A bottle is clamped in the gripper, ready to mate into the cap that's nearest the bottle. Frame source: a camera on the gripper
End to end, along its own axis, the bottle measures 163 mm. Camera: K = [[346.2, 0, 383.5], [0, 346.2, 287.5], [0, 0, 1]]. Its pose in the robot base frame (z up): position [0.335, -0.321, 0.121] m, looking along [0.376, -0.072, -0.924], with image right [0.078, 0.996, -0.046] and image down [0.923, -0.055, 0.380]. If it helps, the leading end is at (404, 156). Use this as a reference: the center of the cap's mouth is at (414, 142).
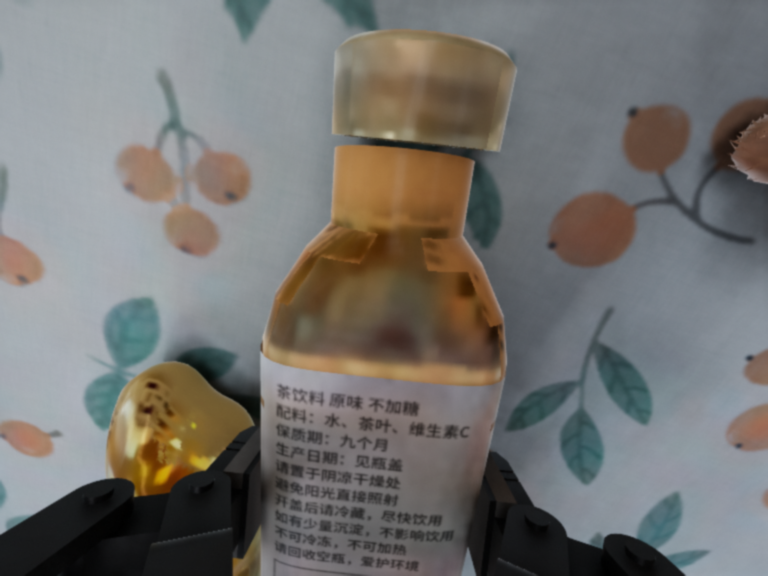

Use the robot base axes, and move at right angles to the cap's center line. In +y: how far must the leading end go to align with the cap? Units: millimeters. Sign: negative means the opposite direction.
+2.1

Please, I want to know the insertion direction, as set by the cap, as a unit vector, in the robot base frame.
[-0.98, 0.17, 0.00]

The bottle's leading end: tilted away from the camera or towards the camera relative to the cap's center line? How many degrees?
away, 6°

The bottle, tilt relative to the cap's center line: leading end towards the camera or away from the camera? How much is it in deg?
away, 6°

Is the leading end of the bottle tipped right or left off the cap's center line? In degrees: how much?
0°

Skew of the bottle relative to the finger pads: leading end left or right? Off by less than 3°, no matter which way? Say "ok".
ok

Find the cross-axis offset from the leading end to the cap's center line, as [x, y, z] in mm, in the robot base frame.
[0.4, 2.1, 2.7]

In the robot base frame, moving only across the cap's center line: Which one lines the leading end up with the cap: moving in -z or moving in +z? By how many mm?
Unclear from this view: somewhere between 19.0 mm -z and 8.0 mm +z. I'd look again from closer, or from another side.

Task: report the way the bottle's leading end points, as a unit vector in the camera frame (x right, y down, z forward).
[0.10, -0.96, -0.28]

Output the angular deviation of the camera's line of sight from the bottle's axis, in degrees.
85°

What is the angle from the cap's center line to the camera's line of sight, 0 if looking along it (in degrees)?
89°

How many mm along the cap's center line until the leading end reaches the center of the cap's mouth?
3.3 mm

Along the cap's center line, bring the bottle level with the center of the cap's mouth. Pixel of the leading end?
(406, 142)

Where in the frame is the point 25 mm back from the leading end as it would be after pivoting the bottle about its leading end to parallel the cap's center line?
(393, 250)
